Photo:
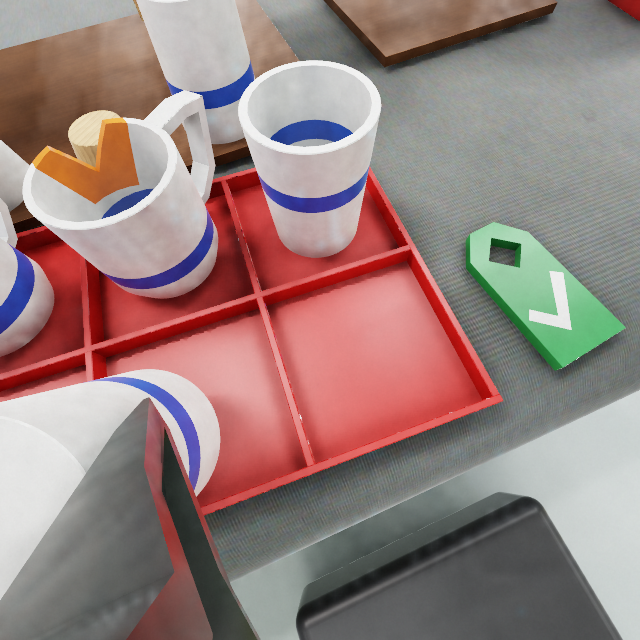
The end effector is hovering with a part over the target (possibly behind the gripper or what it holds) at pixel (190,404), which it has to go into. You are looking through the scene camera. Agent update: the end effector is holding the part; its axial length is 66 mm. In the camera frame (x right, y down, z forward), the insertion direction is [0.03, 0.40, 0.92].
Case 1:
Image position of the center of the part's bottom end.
[145, 443]

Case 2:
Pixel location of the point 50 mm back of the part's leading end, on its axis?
[34, 510]

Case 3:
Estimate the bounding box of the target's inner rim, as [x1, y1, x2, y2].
[90, 297, 307, 545]

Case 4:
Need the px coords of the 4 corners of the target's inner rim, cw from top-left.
[90, 350], [256, 297], [307, 467], [102, 545]

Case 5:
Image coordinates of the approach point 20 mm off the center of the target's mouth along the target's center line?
[167, 394]

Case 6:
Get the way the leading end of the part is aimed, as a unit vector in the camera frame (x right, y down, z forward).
[-0.08, 0.10, 0.99]

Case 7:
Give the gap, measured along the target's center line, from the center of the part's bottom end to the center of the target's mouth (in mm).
11.9 mm

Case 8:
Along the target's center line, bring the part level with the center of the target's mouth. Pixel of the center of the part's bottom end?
[161, 444]

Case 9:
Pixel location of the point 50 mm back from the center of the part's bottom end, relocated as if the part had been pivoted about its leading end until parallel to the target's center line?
[22, 431]

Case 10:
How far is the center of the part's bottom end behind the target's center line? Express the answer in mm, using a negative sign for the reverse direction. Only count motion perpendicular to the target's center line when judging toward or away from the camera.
+5.3

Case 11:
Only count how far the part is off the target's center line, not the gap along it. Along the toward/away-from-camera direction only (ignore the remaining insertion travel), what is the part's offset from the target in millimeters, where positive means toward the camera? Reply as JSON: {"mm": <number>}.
{"mm": -5.3}

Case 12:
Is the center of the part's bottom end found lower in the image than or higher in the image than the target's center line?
lower

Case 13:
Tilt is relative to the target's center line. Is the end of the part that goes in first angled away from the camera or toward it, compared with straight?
away

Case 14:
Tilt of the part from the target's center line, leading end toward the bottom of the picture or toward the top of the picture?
up
